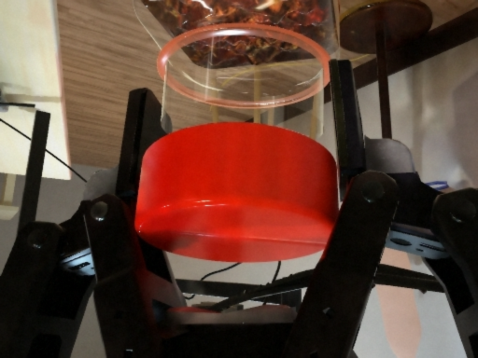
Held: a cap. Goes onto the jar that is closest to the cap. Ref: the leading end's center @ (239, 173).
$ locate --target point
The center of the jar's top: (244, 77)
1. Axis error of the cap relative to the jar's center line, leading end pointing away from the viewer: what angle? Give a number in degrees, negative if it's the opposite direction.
13
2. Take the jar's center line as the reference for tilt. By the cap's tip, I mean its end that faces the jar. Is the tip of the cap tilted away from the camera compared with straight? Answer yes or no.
yes
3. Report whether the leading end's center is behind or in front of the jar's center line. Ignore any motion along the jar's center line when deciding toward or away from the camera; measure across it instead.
in front
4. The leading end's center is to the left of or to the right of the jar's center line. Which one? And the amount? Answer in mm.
left, 0.5 mm
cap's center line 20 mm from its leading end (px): (237, 239)
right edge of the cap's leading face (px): (334, 176)
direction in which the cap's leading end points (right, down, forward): [0.03, -0.91, 0.42]
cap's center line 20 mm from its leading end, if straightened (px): (236, 242)
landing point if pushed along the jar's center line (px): (243, 70)
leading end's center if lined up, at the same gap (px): (240, 177)
